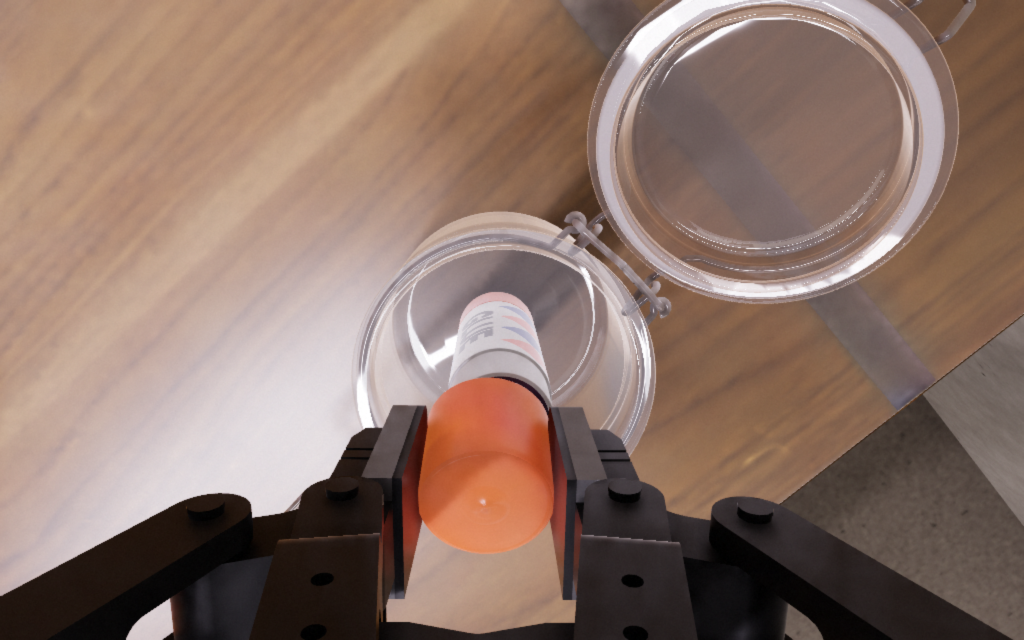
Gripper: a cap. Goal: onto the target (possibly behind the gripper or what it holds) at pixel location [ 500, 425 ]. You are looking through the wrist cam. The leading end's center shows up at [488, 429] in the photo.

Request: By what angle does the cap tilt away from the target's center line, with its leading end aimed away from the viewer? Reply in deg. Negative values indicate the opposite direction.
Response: -15
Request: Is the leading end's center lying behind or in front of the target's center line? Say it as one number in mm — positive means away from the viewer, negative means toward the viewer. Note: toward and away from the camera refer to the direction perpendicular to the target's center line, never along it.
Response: -0.5
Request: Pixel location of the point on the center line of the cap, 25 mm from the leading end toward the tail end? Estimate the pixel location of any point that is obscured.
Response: [485, 506]
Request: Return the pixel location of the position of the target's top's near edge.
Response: [499, 372]
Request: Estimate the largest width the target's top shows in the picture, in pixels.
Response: 110 px
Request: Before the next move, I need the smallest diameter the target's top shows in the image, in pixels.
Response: 103 px
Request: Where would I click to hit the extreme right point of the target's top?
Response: [555, 424]
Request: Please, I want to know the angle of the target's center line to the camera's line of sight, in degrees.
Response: 21°
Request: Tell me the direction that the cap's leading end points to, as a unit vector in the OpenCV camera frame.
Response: [-0.01, -0.46, 0.89]
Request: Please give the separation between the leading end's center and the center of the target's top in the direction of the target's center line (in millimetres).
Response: 3.6 mm
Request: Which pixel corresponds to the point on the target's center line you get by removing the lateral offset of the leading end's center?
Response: [500, 431]
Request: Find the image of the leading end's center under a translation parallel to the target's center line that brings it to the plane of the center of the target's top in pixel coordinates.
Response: [488, 423]
